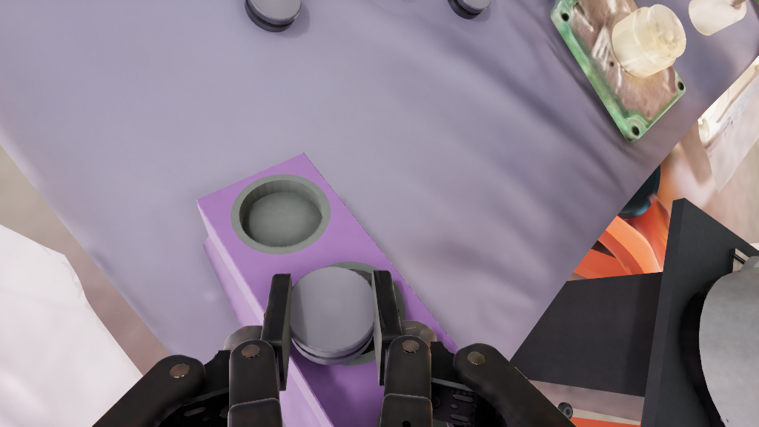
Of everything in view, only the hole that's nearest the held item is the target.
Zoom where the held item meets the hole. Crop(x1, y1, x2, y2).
crop(210, 187, 450, 427)
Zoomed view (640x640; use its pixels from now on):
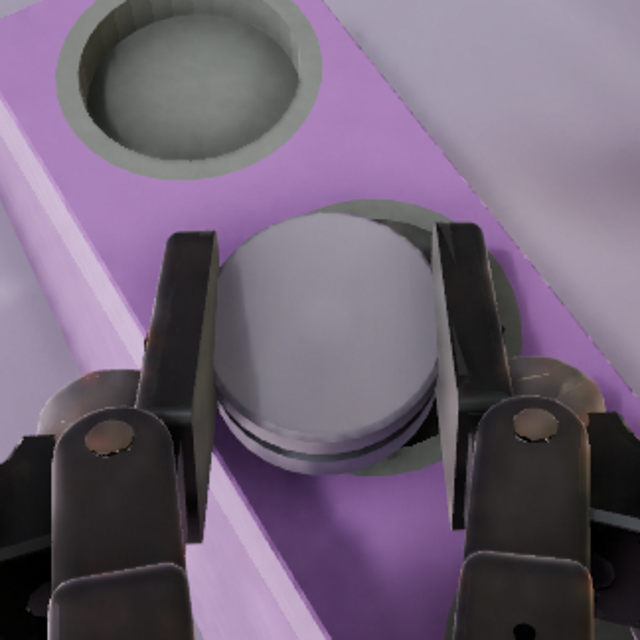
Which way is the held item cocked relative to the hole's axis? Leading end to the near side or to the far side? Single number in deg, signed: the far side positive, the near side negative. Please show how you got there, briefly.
If it were straight, the held item would be seen about 22° from end-on
It's seen about 23° from end-on
Its rear end leans 23 - 22 = 1° to the far side, so its leading end points to the near side
Answer: -1
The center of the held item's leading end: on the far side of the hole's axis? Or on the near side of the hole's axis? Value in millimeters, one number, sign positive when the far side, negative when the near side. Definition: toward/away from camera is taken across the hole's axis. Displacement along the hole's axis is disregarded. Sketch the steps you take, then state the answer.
Leading end at [326, 364], hole at [374, 328]
Gap along the axis ≈ 2.0 mm
Pushed straight in, it lands at [326, 369]
Its miss has a component of 42.7 px to the near side
Scale that way ≈ 6.27 px/mm
Offset = 42.7 / 6.27 = 6.8 mm
Answer: -6.8
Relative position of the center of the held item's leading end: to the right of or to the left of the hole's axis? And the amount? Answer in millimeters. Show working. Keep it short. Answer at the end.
Leading end at [326, 364], hole at [374, 328]
Gap along the axis ≈ 2.0 mm
Pushed straight in, it lands at [326, 369]
Its miss has a component of 45.8 px left
Scale that way ≈ 6.67 px/mm
Offset = 45.8 / 6.67 = 6.9 mm
Answer: 6.9 mm left
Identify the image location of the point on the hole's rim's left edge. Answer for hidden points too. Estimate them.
[249, 324]
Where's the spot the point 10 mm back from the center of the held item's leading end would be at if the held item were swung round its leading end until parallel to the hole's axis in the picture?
[327, 336]
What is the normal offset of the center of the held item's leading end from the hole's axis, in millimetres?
9.7
